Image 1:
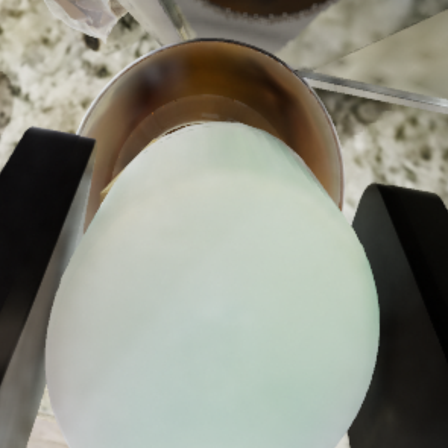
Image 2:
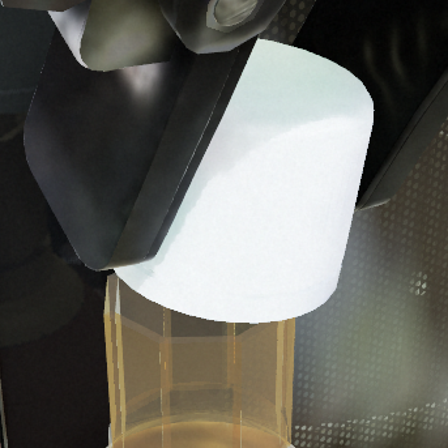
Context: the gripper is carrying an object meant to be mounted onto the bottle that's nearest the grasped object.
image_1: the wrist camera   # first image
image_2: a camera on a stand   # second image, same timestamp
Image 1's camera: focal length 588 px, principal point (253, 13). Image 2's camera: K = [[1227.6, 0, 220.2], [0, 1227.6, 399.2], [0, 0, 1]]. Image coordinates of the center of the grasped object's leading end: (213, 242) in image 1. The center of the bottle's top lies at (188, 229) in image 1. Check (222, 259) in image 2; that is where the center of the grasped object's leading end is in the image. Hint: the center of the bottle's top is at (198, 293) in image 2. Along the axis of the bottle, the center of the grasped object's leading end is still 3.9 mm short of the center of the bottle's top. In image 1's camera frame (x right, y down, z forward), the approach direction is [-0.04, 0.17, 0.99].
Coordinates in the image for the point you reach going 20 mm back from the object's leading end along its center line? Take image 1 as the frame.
(226, 309)

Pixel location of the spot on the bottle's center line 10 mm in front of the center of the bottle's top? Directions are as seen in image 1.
(182, 245)

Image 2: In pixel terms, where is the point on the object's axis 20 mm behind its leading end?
(245, 112)

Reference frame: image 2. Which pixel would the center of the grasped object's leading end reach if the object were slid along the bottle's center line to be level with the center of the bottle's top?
(222, 286)

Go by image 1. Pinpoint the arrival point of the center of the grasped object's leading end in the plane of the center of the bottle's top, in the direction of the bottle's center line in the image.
(214, 236)

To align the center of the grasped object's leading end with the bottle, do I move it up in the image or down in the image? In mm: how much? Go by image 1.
up, 0.9 mm

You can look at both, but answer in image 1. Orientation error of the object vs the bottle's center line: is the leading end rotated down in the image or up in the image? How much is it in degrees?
up, 6°

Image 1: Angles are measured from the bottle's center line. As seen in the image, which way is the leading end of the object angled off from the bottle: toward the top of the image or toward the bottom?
top

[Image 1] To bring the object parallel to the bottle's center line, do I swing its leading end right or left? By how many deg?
right, 5°

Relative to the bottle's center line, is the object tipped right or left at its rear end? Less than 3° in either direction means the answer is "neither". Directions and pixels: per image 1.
right
